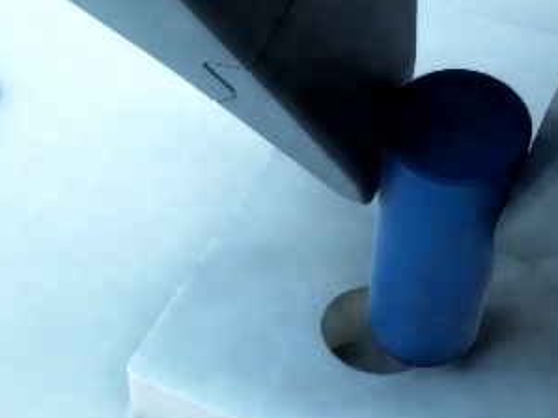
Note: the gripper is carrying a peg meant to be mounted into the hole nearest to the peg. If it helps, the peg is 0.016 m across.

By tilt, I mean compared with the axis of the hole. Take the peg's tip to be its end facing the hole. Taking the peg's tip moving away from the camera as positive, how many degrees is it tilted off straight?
13°
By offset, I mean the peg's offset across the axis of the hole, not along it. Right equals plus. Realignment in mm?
-6.1 mm
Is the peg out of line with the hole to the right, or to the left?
right
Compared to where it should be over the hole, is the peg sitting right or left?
right
